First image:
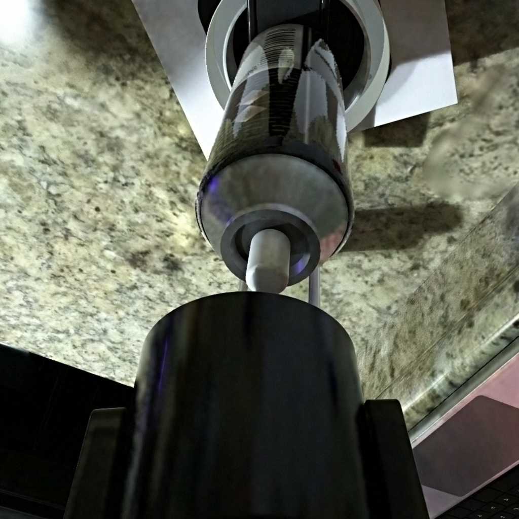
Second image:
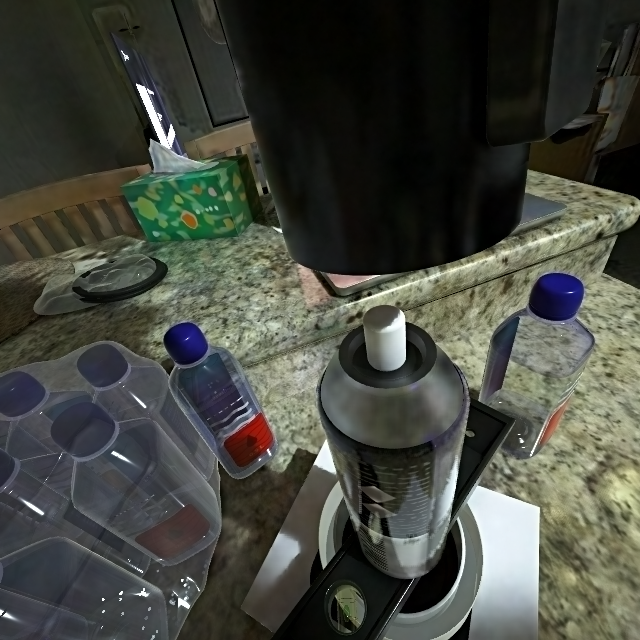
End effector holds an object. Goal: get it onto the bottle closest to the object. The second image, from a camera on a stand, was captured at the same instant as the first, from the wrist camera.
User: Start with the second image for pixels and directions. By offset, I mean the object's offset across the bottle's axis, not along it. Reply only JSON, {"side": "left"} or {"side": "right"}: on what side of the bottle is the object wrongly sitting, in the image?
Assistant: {"side": "right"}
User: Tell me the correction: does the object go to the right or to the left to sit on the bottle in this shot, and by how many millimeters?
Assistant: To the left, 3.8 millimeters
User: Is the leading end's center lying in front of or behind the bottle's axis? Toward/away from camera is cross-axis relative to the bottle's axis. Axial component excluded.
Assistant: behind
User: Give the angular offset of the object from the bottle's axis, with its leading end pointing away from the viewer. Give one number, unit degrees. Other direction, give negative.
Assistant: -5
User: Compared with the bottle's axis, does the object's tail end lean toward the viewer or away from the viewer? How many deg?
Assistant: 5° away
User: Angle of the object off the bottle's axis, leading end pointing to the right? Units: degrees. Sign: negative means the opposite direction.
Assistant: 3
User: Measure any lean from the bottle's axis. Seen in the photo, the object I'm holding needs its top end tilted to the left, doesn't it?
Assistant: No
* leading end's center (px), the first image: (248, 366)
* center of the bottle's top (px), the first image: (266, 282)
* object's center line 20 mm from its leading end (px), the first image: (247, 442)
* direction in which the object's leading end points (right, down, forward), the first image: [0.00, -0.66, 0.75]
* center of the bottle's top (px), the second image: (383, 315)
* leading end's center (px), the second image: (393, 222)
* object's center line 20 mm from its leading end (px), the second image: (384, 126)
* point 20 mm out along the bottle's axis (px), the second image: (379, 253)
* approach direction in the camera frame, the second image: [0.17, 0.76, 0.62]
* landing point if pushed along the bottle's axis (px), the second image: (397, 312)
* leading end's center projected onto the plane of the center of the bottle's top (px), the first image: (258, 291)
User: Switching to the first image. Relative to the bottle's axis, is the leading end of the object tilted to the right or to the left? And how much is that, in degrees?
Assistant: 5° left
